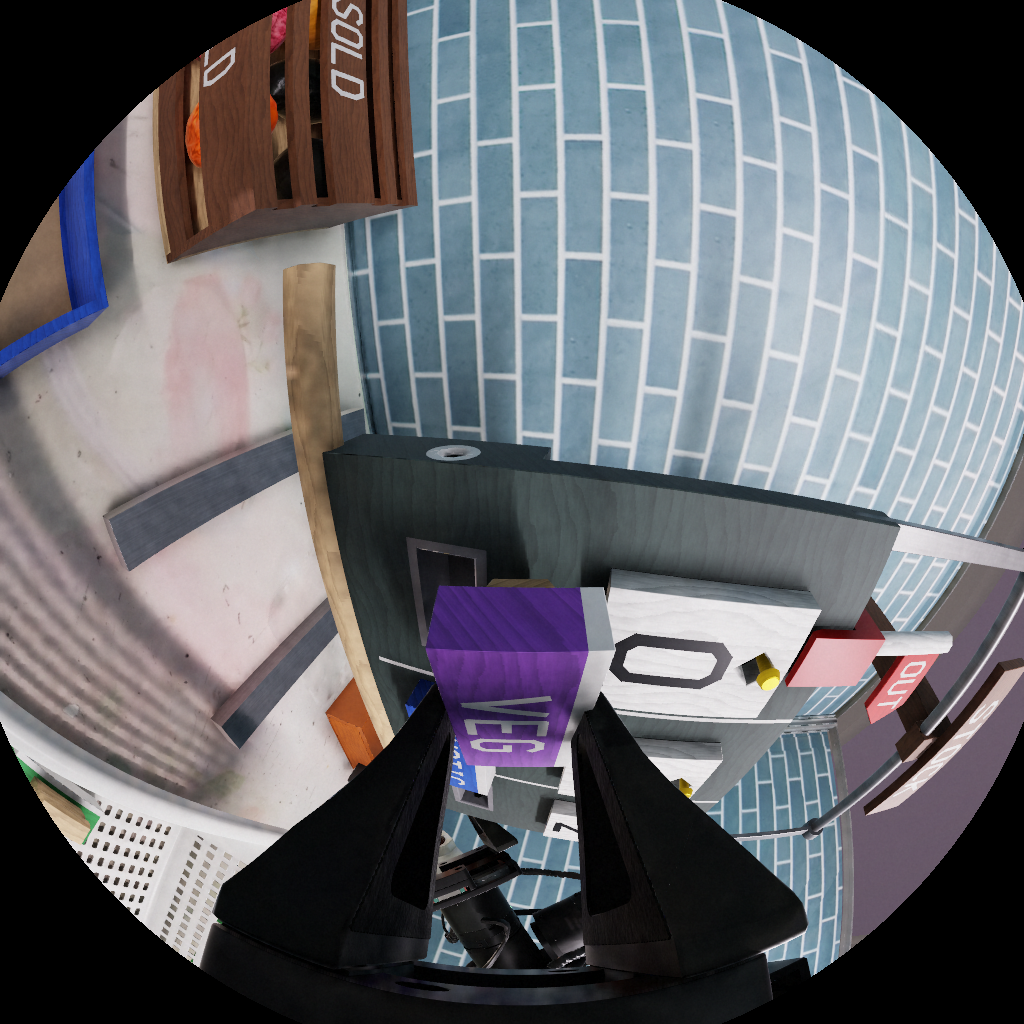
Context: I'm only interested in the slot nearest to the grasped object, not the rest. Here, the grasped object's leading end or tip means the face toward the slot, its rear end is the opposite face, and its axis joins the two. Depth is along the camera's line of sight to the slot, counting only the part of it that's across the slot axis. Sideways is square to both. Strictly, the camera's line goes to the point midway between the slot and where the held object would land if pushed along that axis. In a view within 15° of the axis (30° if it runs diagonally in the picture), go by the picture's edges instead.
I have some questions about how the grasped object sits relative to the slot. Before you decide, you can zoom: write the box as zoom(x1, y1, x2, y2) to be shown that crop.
zoom(370, 410, 770, 810)
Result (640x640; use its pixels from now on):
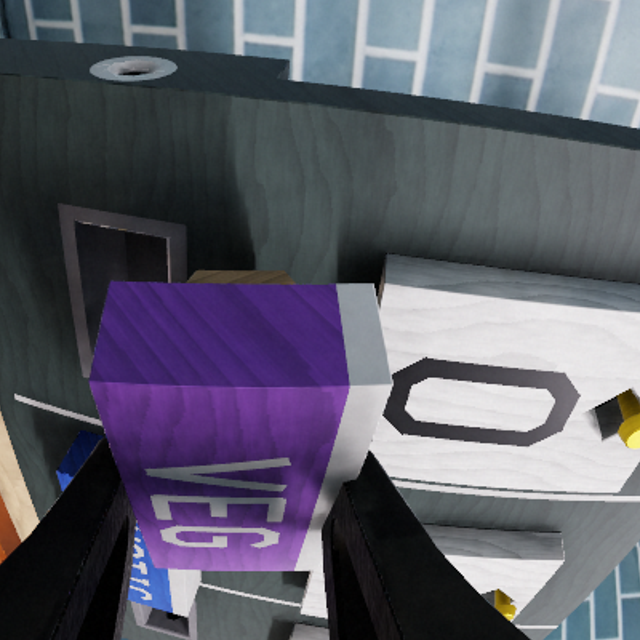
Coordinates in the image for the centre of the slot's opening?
[127, 312]
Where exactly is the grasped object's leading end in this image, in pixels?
[240, 336]
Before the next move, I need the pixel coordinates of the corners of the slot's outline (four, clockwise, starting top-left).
[76, 222], [168, 239], [173, 388], [95, 369]
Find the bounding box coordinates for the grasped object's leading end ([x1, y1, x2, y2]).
[193, 267, 288, 389]
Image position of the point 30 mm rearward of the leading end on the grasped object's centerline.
[238, 477]
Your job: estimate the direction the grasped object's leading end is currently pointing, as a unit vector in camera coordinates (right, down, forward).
[0.02, -0.59, 0.81]
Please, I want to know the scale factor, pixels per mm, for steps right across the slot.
4.6
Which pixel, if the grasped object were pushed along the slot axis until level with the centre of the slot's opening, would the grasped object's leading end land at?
[249, 312]
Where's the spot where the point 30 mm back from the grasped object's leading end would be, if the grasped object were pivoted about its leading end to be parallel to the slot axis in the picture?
[193, 454]
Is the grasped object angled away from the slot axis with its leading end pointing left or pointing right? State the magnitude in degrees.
left, 17°
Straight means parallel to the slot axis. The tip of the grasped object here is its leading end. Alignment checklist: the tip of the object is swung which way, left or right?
left
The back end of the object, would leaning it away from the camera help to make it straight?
No
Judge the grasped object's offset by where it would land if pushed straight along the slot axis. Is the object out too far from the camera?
No
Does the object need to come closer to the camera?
No.
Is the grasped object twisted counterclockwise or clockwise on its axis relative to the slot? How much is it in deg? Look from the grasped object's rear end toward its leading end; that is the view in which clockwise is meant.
0°
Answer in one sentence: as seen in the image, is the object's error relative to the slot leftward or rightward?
Its error is rightward.
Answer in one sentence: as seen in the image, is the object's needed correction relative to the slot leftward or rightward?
Its needed correction is leftward.
